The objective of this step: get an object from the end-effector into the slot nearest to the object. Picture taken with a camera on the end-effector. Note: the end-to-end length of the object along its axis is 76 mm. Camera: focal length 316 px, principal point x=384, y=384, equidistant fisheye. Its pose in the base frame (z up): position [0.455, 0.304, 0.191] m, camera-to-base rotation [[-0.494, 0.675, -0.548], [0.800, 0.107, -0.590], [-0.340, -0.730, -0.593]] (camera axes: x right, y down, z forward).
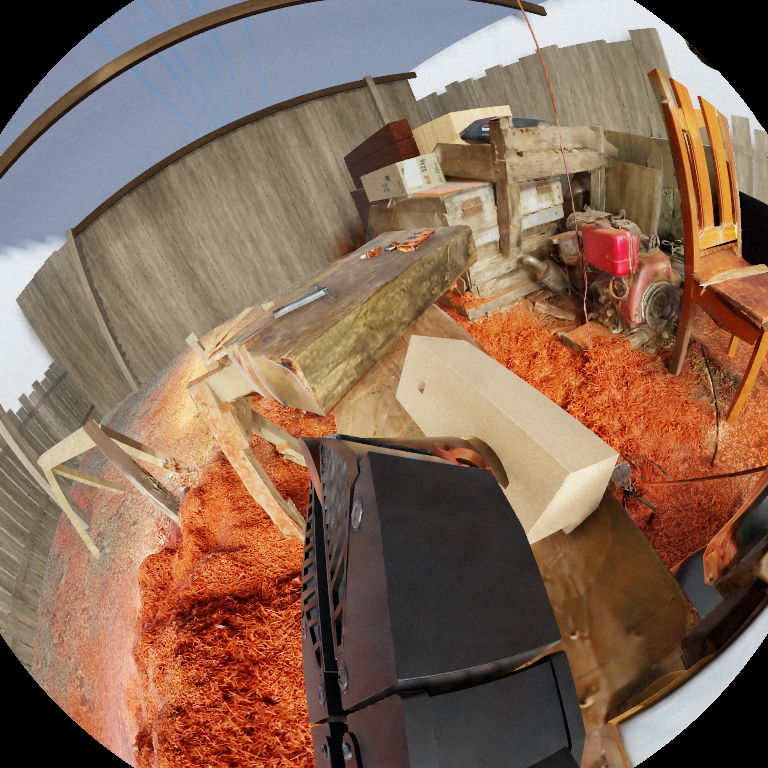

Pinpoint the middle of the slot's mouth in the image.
x=486, y=455

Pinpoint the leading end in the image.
x=476, y=456

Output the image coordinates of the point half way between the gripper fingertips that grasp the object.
x=357, y=467

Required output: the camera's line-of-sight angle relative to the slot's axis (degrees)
47°

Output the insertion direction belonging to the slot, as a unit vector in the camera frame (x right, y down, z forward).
[0.91, 0.01, 0.42]

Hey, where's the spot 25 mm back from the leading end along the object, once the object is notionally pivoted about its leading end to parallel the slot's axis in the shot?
x=429, y=463

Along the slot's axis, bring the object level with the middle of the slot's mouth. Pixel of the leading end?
x=493, y=453

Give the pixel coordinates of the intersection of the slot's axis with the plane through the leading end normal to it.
x=469, y=458

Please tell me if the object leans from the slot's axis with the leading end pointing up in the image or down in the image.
Down

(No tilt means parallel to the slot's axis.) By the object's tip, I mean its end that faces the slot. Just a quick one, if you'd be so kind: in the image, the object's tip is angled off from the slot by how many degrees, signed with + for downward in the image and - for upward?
+2°

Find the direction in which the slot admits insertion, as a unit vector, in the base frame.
[-0.67, 0.48, -0.57]

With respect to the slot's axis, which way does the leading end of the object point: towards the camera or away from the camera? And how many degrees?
Away, 9°

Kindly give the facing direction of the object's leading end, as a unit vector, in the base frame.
[-0.65, 0.36, -0.67]

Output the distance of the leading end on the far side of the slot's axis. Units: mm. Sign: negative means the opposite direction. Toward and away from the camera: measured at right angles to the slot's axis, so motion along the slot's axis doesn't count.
-5.2

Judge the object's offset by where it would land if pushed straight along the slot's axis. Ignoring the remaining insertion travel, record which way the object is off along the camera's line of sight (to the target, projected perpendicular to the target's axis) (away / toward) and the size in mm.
Toward, 5.2 mm
